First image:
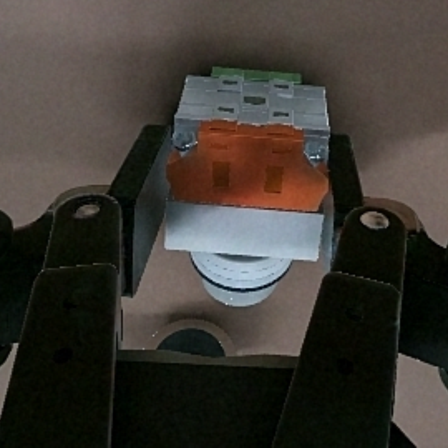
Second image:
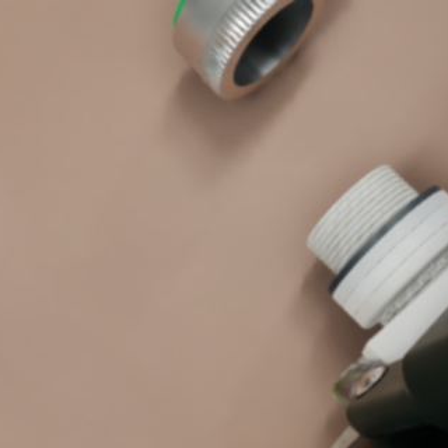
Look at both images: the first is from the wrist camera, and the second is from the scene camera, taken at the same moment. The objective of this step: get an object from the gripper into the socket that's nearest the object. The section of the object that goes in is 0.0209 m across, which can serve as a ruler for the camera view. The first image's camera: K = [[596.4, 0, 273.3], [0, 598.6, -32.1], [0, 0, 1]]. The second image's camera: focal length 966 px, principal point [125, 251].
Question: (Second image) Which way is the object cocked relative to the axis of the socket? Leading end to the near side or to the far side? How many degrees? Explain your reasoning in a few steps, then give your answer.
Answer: If it were straight, the object would be seen about 80° from end-on
It's seen about 80° from end-on
Its tail end leans 80 - 80 = 0°
So: 0°
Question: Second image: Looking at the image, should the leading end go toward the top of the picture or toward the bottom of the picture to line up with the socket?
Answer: up
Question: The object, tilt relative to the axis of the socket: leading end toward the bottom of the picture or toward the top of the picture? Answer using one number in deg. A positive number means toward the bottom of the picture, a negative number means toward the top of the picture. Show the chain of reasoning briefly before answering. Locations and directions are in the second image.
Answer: Leading end at [346, 205]
20 mm back along its center line: [426, 282]
If it were straight, that would be at [427, 281]
The difference has a component of 1.4 px toward the bottom of the picture
At about 5.69 px/mm, that's 1.4 / 5.69 = 0.2 mm
Its tail end leans asin(0.2 / 20) = 1° that way, so its leading end points toward the top of the picture
So: -1
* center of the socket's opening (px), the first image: [188, 363]
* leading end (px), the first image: [239, 273]
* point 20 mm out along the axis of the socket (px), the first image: [190, 312]
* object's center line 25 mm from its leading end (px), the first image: [245, 200]
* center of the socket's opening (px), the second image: [273, 43]
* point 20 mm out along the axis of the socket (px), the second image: [348, 110]
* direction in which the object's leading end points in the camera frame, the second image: [-0.65, -0.70, 0.29]
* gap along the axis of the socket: 32.4 mm
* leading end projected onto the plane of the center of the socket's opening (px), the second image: [226, 93]
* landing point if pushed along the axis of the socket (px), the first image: [233, 356]
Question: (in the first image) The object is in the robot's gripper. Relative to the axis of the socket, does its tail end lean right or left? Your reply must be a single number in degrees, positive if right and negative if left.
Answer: 1
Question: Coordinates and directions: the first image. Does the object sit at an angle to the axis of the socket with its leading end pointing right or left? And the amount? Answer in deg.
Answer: 1° left
